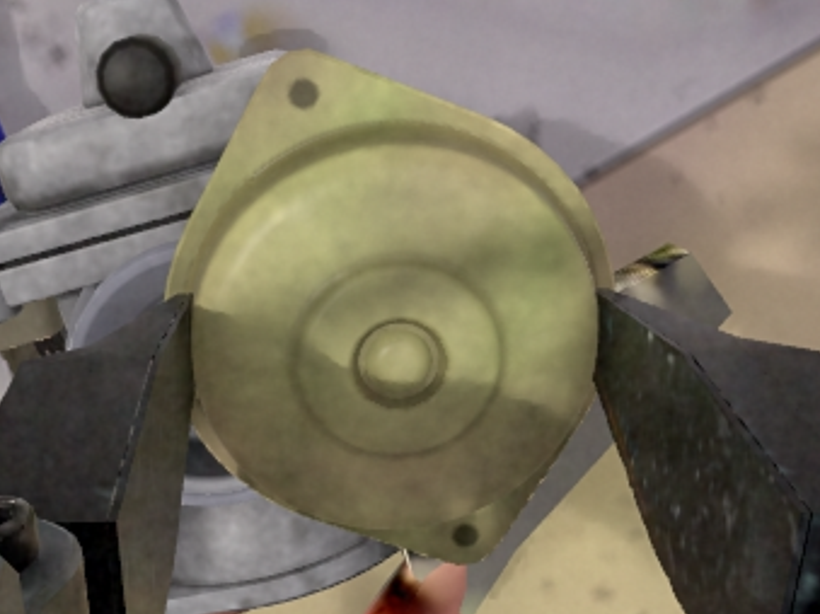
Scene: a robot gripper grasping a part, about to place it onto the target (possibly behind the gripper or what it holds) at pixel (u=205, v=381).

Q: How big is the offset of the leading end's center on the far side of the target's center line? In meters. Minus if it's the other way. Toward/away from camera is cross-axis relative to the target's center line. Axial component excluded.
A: -0.0071
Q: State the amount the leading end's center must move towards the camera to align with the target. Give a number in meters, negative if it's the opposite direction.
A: -0.0071
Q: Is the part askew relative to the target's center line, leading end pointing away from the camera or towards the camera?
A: towards
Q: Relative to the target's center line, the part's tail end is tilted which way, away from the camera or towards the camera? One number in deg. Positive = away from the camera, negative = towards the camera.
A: 3
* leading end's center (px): (389, 328)
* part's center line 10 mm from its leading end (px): (398, 358)
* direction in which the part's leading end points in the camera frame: [-0.02, -0.37, 0.93]
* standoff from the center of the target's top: 0.0059 m
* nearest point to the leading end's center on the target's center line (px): (202, 397)
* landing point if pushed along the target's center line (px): (385, 315)
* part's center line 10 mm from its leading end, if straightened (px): (398, 353)
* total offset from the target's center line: 0.0235 m
